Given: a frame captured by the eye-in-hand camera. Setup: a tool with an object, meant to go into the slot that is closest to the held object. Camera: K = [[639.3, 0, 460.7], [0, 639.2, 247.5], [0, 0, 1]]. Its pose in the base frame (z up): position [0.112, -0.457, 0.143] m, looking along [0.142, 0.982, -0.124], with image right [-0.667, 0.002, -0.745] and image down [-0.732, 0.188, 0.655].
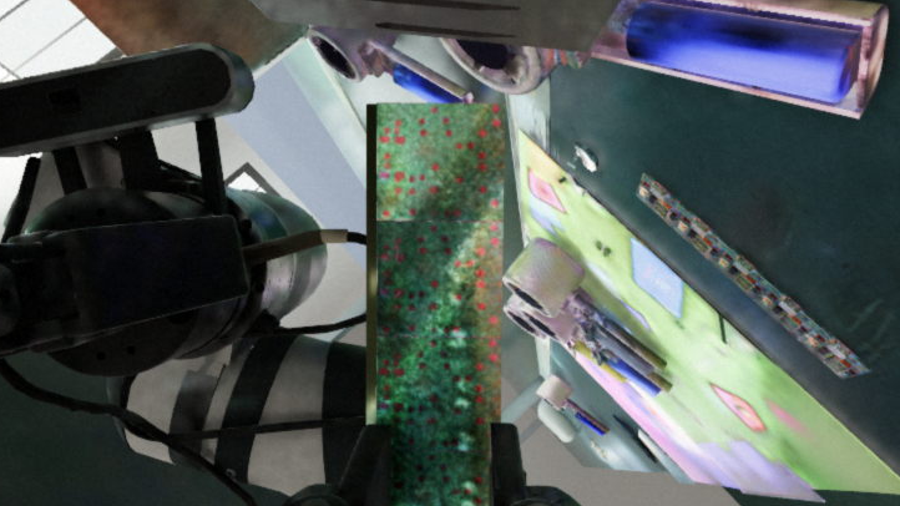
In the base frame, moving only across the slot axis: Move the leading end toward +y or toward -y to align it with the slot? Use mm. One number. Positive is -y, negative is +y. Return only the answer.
-3
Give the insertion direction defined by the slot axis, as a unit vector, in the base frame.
[0.65, -0.23, -0.73]
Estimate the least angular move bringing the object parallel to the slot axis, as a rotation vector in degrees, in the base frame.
[2, 5, 0]
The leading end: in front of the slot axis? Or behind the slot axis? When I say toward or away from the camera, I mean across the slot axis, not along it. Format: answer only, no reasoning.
In front
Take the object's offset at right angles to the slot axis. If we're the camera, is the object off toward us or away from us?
toward us
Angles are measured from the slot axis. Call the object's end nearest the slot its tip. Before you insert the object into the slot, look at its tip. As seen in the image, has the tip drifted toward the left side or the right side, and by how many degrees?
The left side, 5.7 degrees
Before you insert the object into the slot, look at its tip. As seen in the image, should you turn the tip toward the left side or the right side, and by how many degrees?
The right side, 5.7 degrees
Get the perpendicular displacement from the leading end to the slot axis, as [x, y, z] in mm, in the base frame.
[0.3, 3.0, -0.7]
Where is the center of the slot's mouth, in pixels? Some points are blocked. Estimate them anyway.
[444, 31]
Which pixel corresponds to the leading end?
[435, 104]
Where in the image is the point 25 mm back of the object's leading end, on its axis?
[434, 207]
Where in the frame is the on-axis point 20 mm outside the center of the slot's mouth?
[436, 112]
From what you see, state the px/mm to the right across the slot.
4.1
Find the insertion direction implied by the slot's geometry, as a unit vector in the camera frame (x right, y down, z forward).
[0.11, -0.99, -0.04]
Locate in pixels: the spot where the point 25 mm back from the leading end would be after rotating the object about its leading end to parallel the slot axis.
[424, 206]
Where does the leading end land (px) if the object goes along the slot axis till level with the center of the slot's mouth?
[443, 27]
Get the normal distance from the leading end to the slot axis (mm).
3
